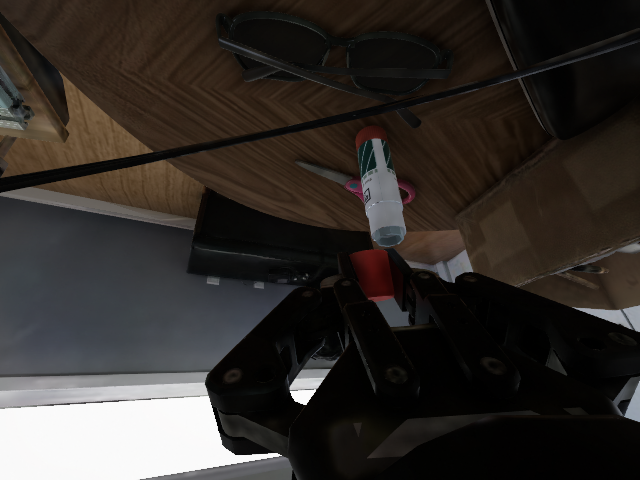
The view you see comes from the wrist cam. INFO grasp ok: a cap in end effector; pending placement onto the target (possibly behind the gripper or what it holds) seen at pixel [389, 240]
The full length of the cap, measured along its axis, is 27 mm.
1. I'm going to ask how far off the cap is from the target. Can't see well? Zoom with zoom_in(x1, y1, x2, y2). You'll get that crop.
zoom_in(270, 170, 430, 330)
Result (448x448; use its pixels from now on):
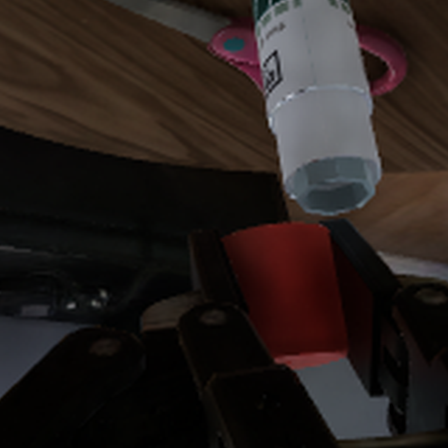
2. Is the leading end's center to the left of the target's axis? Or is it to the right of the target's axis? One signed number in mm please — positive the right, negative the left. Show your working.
Leading end at [270, 241], target at [335, 197]
Gap along the axis ≈ 15.8 mm
Pushed straight on, it lands at [262, 180]
Its miss has a component of 69.8 px to the left
Scale that way ≈ 4.32 px/mm
Offset = 69.8 / 4.32 = 16.2 mm
Answer: -16.2
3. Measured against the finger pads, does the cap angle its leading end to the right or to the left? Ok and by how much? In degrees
0 degrees
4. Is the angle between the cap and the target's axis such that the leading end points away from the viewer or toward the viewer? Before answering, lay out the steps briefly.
If it were straight, the cap would be seen about 65° from end-on
It's seen about 74° from end-on
Its tail end leans 74 - 65 = 9° away from the viewer, so its leading end points toward the viewer
Answer: Toward
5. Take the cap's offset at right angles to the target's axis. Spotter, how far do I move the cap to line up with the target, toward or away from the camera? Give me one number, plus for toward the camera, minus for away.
-13.6 mm
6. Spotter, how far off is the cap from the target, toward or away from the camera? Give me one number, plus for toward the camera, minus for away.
+13.6 mm
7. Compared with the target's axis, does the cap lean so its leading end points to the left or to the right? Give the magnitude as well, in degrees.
1 degree left
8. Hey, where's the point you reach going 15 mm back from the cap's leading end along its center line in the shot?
[280, 308]
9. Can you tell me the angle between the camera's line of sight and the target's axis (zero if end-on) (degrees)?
62
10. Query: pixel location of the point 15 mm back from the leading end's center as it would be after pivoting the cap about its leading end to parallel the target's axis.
[278, 305]
